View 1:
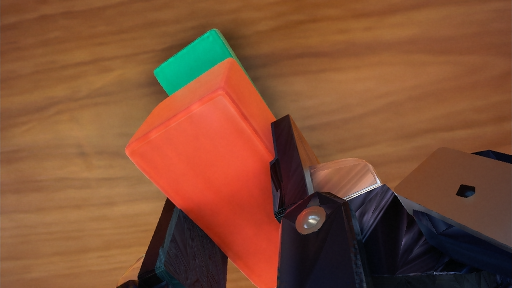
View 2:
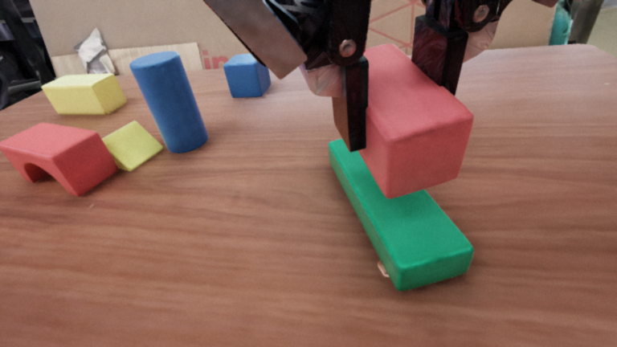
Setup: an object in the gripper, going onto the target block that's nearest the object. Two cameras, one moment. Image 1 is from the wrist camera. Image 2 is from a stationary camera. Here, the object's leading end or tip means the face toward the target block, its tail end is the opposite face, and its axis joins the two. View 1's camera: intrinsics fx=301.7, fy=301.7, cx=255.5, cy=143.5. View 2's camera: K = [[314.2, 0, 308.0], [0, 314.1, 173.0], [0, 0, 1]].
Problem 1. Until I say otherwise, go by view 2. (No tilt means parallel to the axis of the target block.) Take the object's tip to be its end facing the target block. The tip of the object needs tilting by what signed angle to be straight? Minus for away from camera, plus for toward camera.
+9°
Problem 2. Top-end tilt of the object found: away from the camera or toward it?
The top end is tilted 9° toward the camera.
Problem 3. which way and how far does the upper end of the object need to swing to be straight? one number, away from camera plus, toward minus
+9°
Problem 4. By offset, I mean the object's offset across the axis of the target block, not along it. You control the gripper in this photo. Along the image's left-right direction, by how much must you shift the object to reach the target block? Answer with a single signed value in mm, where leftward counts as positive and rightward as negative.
+1.3 mm
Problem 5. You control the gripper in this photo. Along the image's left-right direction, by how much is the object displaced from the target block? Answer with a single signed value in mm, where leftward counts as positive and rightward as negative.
-1.3 mm
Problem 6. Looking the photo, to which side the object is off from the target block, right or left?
Right
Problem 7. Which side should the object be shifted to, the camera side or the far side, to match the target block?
The camera side, 5.5 mm.
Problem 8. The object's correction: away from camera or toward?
Toward the camera.
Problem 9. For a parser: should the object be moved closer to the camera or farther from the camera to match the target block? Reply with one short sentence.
It should be moved closer to the camera.
